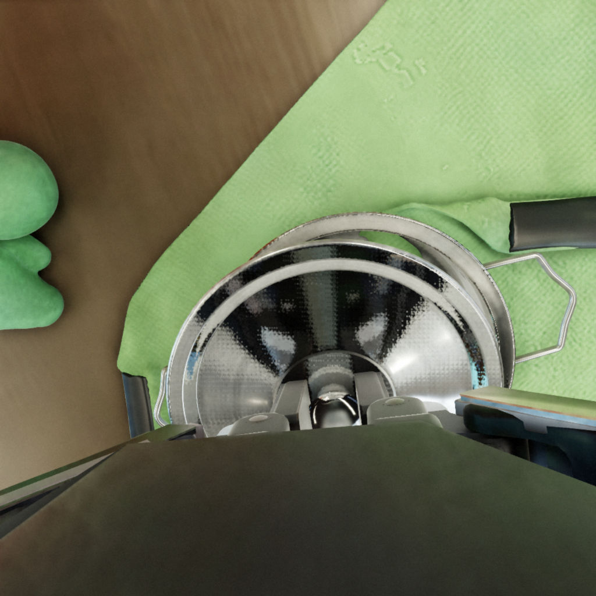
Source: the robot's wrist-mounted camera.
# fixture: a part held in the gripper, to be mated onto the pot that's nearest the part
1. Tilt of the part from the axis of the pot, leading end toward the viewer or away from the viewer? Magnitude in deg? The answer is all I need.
8° toward
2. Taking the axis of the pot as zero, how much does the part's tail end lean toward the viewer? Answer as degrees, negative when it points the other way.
-8
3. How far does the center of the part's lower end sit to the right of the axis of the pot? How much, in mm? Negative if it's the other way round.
-10.2
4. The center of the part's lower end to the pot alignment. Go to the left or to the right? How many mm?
10.2 mm right
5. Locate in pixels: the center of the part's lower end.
[333, 398]
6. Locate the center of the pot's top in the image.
[361, 366]
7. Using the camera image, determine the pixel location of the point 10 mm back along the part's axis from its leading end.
[335, 417]
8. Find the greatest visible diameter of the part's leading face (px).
335
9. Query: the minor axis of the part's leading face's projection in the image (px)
287
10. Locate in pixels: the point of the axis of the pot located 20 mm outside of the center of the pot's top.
[368, 391]
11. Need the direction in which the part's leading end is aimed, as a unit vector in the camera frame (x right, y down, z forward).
[0.00, -0.38, 0.92]
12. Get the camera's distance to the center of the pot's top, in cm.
19.0 cm
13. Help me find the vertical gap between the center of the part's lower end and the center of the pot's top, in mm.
19.6
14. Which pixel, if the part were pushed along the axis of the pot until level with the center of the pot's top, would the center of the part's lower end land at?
[330, 373]
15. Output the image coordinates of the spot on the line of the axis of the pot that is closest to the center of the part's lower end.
[368, 390]
